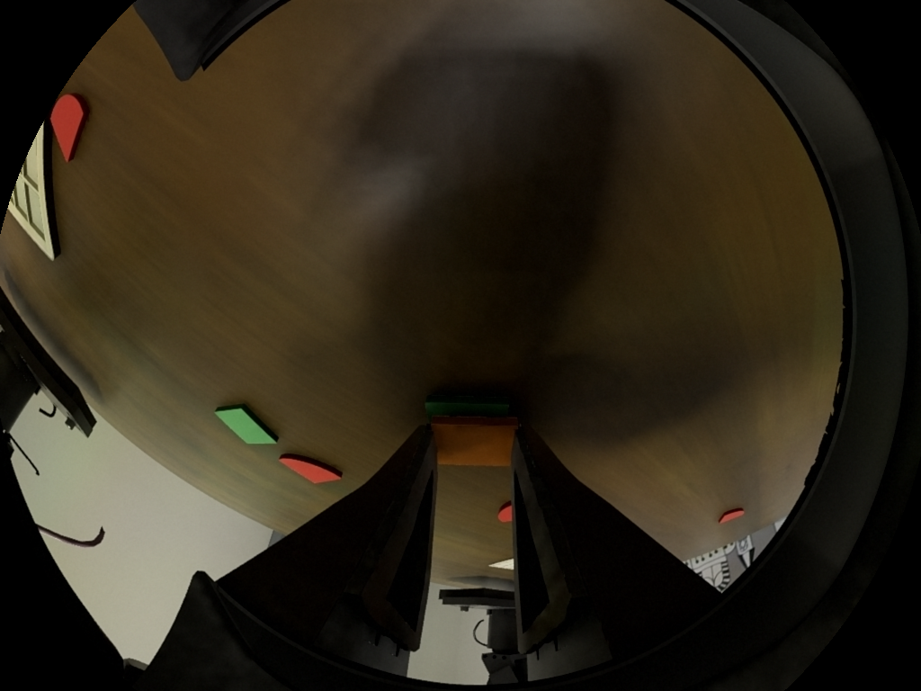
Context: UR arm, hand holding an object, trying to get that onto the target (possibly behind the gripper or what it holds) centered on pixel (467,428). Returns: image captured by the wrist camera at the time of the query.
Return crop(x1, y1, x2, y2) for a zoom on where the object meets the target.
crop(370, 330, 550, 510)
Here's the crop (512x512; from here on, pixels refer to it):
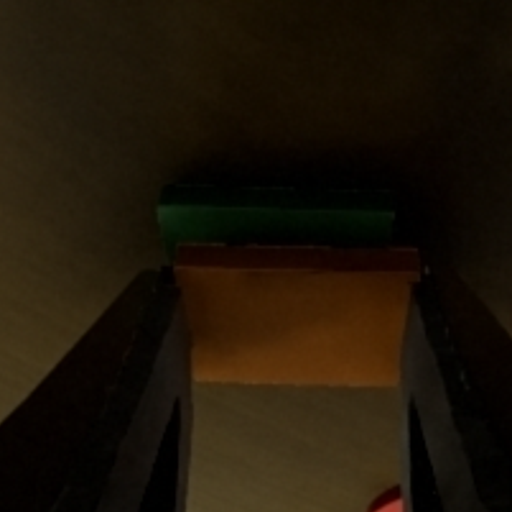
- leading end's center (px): (296, 309)
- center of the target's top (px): (277, 279)
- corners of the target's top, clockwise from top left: (154, 205), (395, 213), (381, 339), (181, 331)
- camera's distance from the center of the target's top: 10.5 cm
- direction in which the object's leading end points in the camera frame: [0.06, -0.67, 0.74]
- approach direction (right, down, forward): [0.08, -0.65, 0.75]
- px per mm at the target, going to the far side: 5.0
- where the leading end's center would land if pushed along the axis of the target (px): (298, 285)

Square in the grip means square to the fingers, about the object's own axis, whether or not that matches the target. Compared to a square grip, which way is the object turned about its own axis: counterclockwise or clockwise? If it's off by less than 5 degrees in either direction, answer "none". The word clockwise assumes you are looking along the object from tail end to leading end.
none

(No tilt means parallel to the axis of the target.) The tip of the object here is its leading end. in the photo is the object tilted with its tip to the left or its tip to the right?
left

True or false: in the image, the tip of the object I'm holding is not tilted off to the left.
False

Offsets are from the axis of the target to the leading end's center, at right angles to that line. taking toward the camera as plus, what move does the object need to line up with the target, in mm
+0.9 mm

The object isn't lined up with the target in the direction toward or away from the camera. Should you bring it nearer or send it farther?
Nearer

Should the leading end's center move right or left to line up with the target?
left
